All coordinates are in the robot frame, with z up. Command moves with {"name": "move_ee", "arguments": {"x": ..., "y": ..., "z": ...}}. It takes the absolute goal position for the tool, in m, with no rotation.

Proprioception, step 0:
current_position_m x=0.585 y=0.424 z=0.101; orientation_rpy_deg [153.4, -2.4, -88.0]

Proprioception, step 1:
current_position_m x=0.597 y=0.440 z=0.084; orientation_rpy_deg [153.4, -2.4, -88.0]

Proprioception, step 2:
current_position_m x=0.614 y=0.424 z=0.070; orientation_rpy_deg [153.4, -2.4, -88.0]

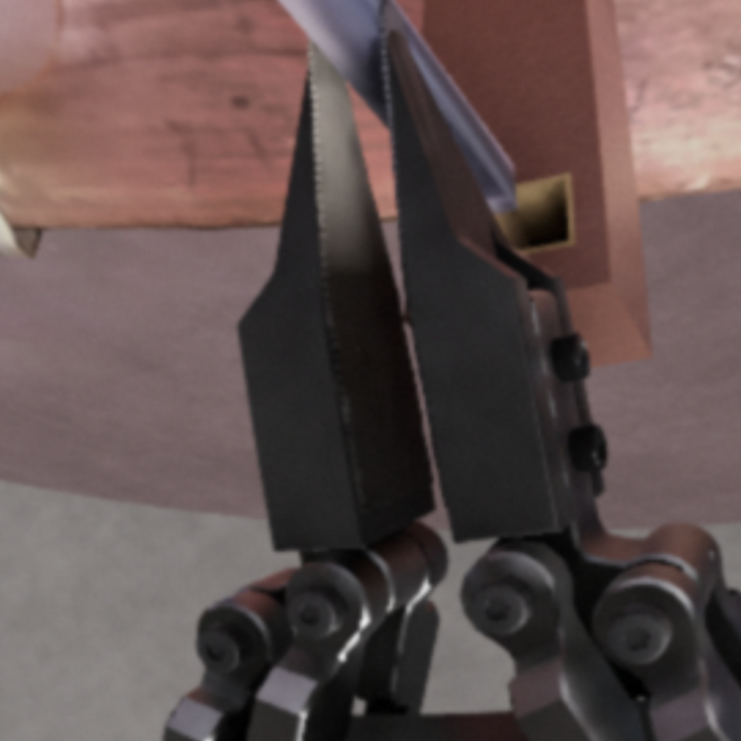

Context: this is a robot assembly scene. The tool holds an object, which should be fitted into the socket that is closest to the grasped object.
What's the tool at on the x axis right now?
0.614 m
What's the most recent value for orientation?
[153.4, -2.4, -88.0]
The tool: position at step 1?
x=0.597 y=0.440 z=0.084
